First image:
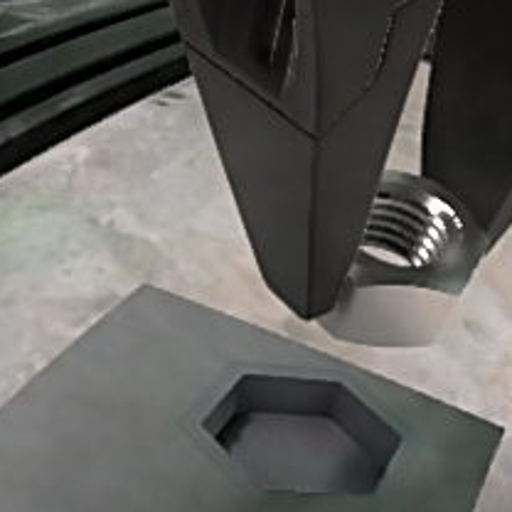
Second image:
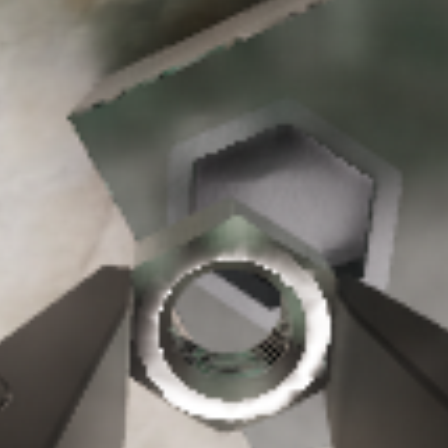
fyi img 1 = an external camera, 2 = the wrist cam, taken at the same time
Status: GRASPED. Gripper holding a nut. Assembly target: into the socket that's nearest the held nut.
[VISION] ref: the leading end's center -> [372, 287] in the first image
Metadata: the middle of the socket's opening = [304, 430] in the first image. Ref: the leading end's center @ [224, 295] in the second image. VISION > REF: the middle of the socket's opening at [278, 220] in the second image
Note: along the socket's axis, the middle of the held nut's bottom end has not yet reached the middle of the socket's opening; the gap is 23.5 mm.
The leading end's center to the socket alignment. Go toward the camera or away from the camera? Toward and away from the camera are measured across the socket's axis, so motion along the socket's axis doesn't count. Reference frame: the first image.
Toward
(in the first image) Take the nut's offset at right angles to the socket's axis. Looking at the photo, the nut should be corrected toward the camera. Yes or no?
Yes
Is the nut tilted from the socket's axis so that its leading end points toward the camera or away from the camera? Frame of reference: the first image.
Away
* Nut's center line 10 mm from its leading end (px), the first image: [394, 235]
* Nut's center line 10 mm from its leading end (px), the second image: [230, 323]
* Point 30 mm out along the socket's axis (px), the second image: [264, 322]
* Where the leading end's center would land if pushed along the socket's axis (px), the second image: [241, 221]
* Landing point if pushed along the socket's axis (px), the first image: [328, 418]
